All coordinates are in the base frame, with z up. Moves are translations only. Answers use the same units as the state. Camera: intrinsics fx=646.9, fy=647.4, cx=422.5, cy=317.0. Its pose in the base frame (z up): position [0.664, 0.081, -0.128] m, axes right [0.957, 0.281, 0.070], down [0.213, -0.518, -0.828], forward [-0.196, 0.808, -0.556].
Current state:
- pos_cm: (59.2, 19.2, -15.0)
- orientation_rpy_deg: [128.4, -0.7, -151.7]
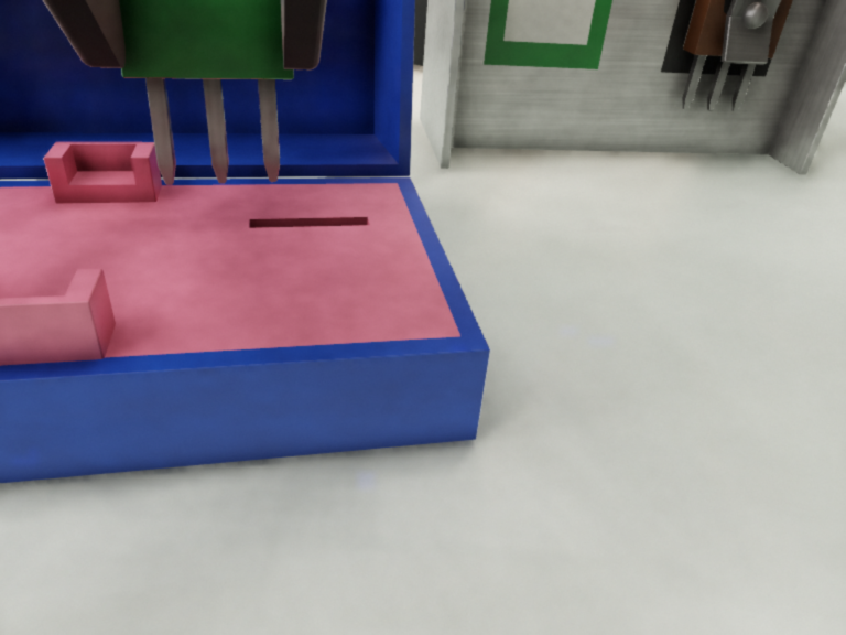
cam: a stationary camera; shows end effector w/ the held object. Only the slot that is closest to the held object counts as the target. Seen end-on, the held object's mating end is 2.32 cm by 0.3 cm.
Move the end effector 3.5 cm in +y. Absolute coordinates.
(59.2, 22.7, -15.0)
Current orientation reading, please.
[128.4, -0.7, -151.7]
